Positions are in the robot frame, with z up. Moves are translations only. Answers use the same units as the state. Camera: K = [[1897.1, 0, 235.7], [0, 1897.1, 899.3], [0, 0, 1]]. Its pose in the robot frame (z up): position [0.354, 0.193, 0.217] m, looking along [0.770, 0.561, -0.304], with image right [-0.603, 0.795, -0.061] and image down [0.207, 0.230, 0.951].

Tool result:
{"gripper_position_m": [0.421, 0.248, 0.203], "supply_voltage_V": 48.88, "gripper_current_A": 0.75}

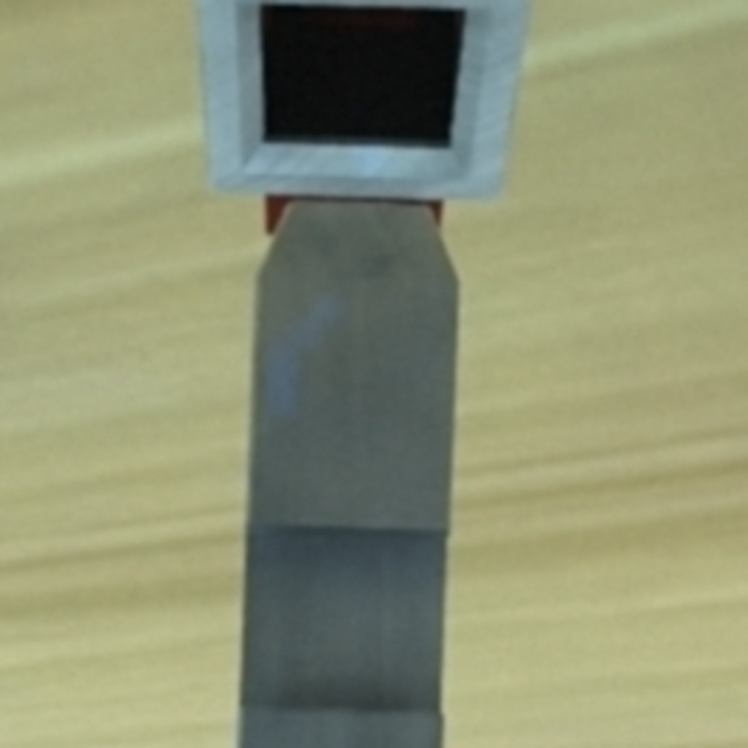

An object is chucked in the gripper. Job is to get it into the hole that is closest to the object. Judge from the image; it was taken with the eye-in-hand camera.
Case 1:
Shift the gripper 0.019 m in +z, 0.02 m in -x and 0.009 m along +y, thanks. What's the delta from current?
[-0.020, 0.009, 0.019]

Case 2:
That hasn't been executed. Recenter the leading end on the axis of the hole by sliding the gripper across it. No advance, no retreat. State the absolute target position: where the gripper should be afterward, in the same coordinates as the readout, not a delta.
[0.421, 0.248, 0.203]
